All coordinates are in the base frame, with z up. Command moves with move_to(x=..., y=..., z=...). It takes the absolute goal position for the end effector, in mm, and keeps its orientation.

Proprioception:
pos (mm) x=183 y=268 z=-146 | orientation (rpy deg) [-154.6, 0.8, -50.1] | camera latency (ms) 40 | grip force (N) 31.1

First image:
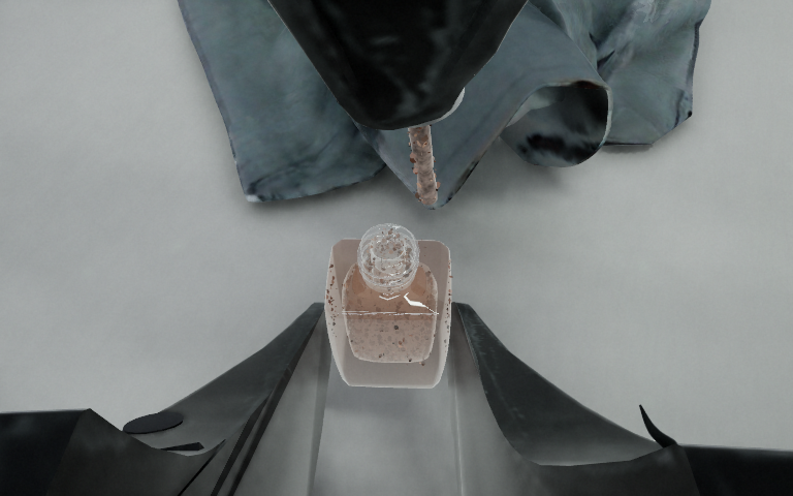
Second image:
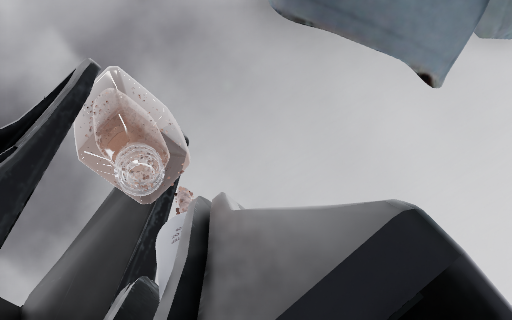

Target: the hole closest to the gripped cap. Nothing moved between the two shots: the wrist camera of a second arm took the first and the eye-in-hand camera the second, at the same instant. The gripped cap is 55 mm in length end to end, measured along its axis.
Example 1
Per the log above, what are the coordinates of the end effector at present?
x=183 y=268 z=-146
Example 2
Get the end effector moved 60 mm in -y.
move_to(x=183, y=208, z=-146)
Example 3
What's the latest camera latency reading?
40 ms
